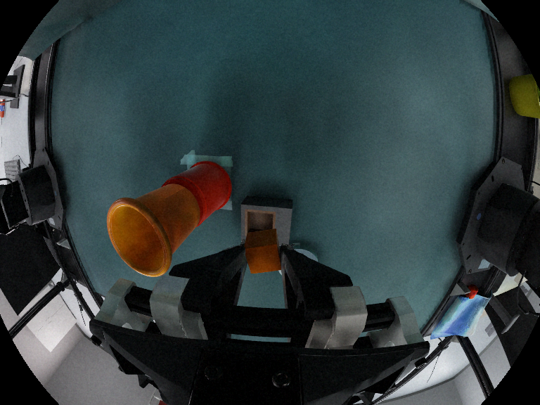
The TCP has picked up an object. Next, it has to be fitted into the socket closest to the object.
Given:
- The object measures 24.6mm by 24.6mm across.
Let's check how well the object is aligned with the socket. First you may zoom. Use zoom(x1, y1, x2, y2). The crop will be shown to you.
zoom(220, 180, 320, 280)
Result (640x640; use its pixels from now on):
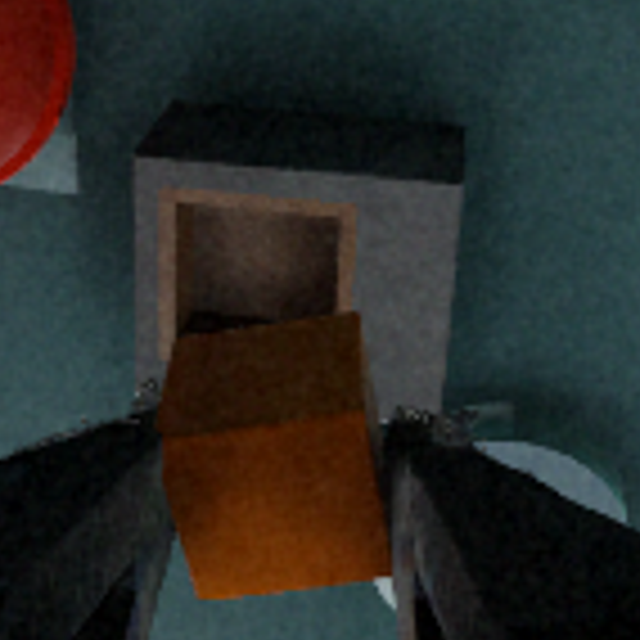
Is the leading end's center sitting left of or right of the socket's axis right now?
right
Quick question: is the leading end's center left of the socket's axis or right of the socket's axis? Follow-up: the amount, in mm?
9 mm right
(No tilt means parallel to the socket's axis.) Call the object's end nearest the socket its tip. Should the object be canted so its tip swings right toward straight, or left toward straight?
Right
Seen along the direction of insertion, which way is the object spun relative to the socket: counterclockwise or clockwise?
It's spun counterclockwise.
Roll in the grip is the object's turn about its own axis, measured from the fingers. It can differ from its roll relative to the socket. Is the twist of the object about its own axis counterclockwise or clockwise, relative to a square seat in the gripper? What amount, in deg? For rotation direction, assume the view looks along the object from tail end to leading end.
13 degrees counterclockwise
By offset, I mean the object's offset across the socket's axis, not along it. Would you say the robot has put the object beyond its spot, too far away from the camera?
No
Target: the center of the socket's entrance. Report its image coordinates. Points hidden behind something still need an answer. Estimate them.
[254, 285]
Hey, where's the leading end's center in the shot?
[282, 402]
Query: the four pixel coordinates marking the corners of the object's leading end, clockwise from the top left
[171, 336], [359, 307], [388, 464], [212, 488]
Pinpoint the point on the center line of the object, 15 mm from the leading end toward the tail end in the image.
[279, 466]
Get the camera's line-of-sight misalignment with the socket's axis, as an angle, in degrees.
28
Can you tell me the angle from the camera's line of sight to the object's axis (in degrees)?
32
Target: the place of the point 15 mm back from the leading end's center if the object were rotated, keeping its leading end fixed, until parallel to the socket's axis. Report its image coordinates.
[265, 464]
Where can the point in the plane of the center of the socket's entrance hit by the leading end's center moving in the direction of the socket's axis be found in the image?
[322, 260]
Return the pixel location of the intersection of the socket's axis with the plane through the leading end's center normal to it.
[201, 430]
